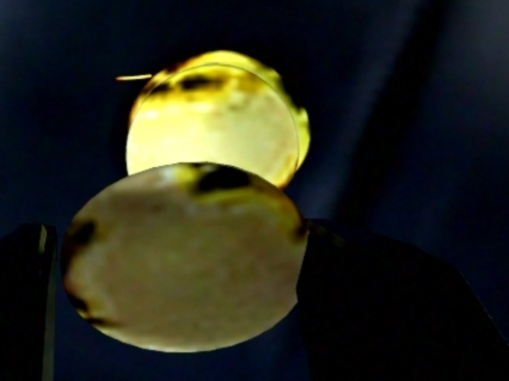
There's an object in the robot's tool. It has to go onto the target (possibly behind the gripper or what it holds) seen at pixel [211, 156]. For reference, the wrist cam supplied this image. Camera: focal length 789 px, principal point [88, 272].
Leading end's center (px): [186, 258]
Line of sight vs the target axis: 21°
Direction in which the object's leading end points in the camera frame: [0.09, -0.65, 0.75]
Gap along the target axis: 53.0 mm
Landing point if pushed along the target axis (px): [182, 131]
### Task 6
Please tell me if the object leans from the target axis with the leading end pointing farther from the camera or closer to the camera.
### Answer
Closer
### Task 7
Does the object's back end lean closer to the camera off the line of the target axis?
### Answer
No
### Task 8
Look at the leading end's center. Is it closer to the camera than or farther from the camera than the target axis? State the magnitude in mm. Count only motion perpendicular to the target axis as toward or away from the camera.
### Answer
5.7 mm closer
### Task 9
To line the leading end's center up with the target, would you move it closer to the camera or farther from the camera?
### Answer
Farther
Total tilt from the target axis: 12°
